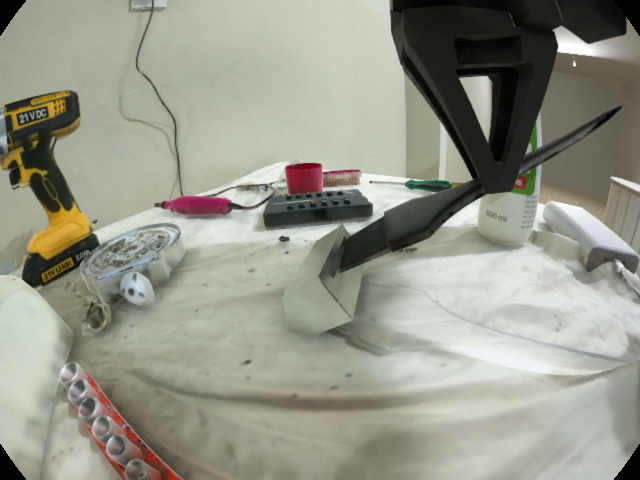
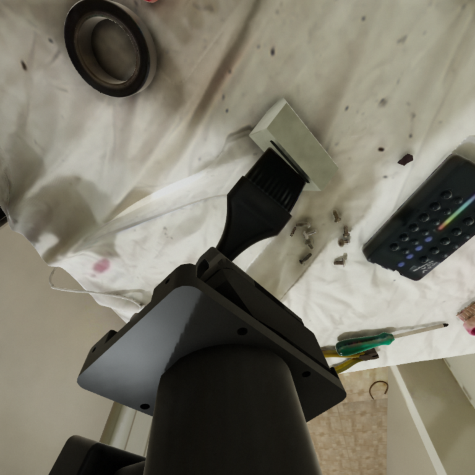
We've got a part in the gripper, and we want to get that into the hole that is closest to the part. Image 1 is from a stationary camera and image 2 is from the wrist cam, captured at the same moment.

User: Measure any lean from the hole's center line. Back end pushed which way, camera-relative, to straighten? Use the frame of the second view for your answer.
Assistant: Toward the camera.
